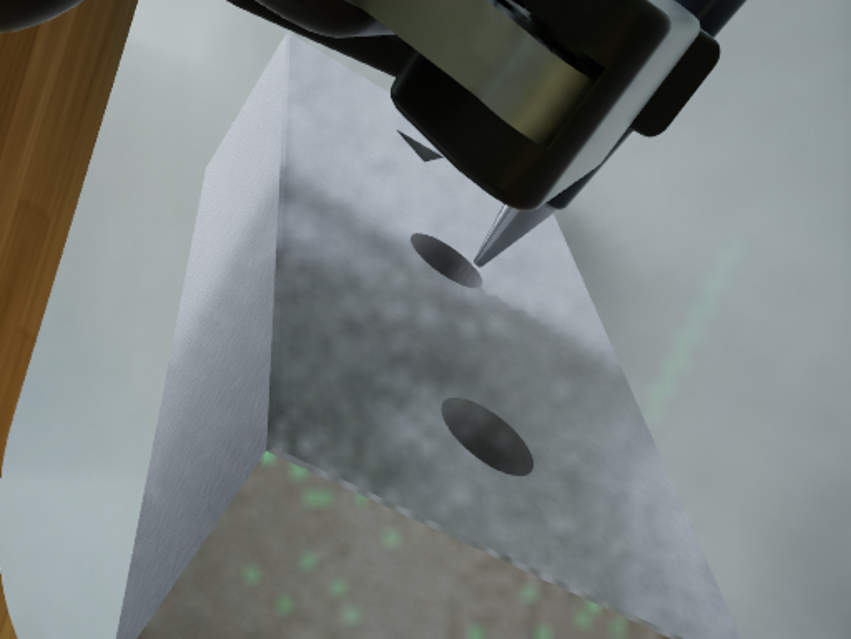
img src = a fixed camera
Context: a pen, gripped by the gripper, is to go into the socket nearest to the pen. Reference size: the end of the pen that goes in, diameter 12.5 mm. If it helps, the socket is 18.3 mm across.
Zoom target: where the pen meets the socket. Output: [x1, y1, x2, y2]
[390, 200, 560, 370]
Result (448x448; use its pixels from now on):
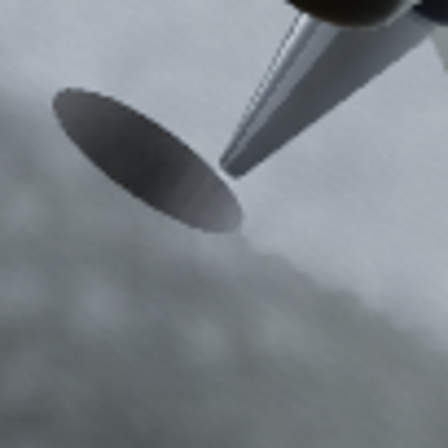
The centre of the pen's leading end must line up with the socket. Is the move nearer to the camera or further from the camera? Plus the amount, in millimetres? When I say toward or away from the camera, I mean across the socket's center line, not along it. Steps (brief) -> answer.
Leading end at [226, 173], socket at [149, 160]
Gap along the axis ≈ 4.2 mm
Pushed straight in, it lands at [196, 214]
Its miss has a component of 16.3 px nearer to the camera
Scale that way ≈ 4.07 px/mm
Offset = 16.3 / 4.07 = 4.0 mm
So: further, 4.0 mm
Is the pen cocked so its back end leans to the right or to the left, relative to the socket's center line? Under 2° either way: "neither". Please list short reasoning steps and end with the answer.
Leading end at [226, 173]
10 mm back along its center line: [309, 76]
If it were straight, that would be at [299, 72]
The difference has a component of 11.0 px to the right
At about 13.06 px/mm, that's 11.0 / 13.06 = 0.8 mm
Its back end leans asin(0.8 / 10) = 5° that way, so its leading end points to the left
So: right
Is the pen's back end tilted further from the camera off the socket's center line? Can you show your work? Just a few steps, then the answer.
Leading end at [226, 173]
10 mm back along its center line: [309, 76]
If it were straight, that would be at [299, 72]
The difference has a component of 3.6 px further from the camera
At about 3.53 px/mm, that's 3.6 / 3.53 = 1.0 mm
Its back end leans asin(1.0 / 10) = 6° that way, so its leading end points nearer to the camera
So: yes
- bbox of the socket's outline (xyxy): [52, 88, 244, 234]
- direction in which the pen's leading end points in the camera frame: [-0.63, 0.73, 0.27]
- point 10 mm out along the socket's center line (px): [219, 61]
